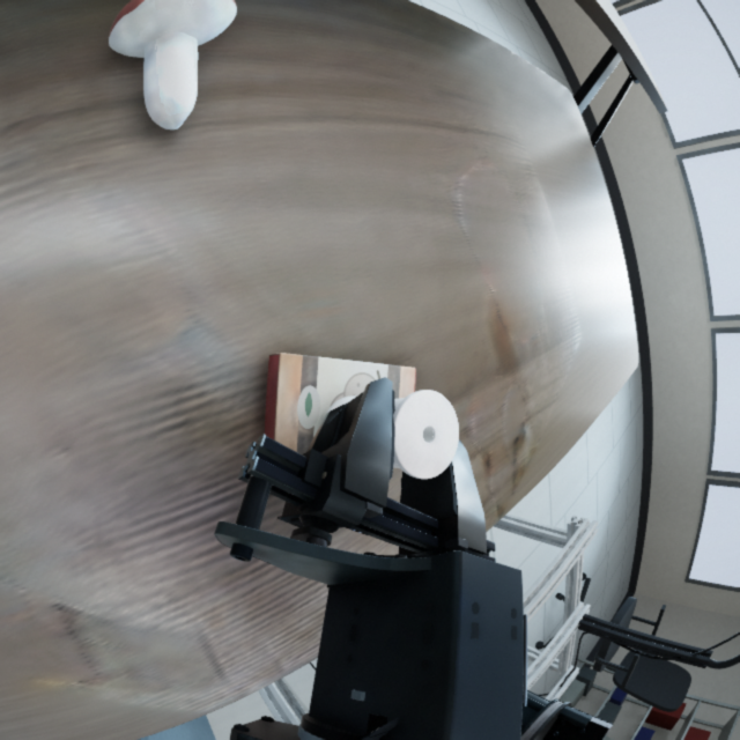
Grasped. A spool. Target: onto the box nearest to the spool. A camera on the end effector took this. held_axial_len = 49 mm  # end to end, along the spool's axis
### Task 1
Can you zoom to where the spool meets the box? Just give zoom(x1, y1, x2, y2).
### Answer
zoom(210, 270, 490, 550)
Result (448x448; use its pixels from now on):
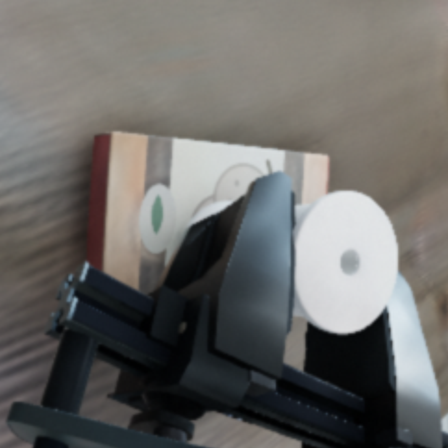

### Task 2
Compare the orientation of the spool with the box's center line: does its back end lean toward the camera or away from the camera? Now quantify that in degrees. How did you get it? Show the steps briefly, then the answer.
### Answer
If it were straight, the spool would be seen about 33° from end-on
It's seen about 31° from end-on
Its back end leans 33 - 31 = 2° toward the camera, so its leading end points away from the camera
=> Toward, 2°

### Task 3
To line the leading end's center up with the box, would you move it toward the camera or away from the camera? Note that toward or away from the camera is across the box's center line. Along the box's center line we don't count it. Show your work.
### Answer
Leading end at x=227, y=256, box at x=229, y=229
Gap along the axis ≈ 4.6 mm
Pushed straight on, it lands at x=218, y=253
Its miss has a component of 5.4 px toward the camera
Scale that way ≈ 3.01 px/mm
Offset = 5.4 / 3.01 = 1.8 mm
=> Away

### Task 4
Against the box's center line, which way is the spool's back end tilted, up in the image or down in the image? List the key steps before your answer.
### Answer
Leading end at x=227, y=256
30 mm back along its center line: x=294, y=260
If it were straight, that would be at x=295, y=272
The difference has a component of 12.1 px up in the image
At about 4.29 px/mm, that's 12.1 / 4.29 = 2.8 mm
Its back end leans asin(2.8 / 30) = 5° that way, so its leading end points down in the image
=> Up

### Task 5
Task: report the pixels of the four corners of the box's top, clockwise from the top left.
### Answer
x=112, y=130, x=332, y=155, x=321, y=305, x=101, y=319

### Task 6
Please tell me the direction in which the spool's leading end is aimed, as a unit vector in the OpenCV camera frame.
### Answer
[-0.56, 0.10, 0.82]

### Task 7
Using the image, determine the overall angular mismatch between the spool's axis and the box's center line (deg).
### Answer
6°
